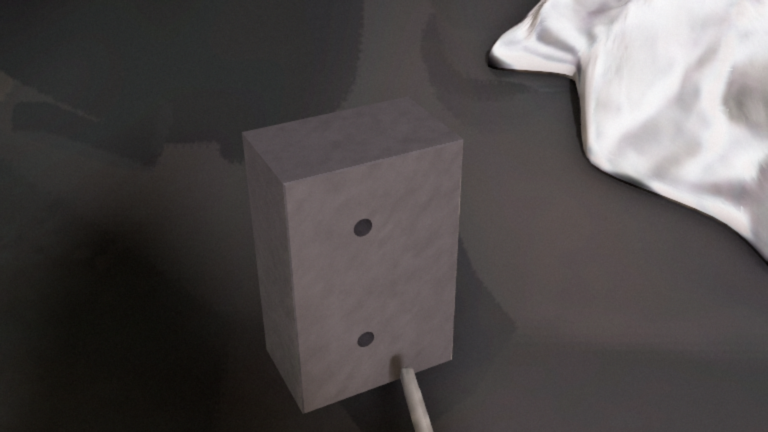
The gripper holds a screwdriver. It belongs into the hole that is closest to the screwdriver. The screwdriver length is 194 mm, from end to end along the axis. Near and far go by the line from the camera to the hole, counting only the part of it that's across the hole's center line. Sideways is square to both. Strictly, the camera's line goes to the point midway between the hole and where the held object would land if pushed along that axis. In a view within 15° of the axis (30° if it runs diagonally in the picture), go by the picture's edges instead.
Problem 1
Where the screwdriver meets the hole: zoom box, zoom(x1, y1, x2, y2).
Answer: zoom(320, 272, 480, 432)
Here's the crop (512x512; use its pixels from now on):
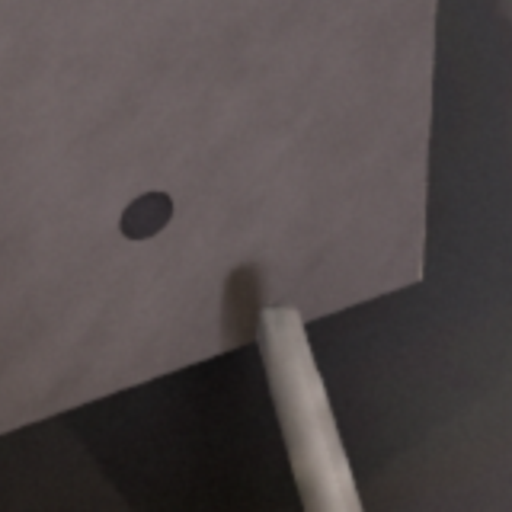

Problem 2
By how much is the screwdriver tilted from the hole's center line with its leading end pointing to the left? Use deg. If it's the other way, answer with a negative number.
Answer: -14

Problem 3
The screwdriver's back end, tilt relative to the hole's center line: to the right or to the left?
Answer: left

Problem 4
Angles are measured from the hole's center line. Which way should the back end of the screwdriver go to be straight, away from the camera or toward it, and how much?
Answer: Away from the camera, 8 degrees.

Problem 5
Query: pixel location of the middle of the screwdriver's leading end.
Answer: (273, 313)

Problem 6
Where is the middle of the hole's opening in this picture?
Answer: (146, 215)

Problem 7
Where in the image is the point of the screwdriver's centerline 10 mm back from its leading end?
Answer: (297, 390)

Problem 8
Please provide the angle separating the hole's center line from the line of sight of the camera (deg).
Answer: 47

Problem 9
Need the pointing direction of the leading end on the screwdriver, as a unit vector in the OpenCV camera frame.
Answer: [-0.18, -0.51, 0.84]

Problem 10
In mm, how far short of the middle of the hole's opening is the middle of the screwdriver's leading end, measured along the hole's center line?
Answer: 18.2 mm

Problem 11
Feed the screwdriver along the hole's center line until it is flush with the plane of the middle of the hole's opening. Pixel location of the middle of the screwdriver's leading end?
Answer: (184, 195)

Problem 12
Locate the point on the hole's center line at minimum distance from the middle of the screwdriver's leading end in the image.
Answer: (234, 335)

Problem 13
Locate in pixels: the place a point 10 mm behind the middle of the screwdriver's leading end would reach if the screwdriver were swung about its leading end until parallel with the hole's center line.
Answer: (327, 384)
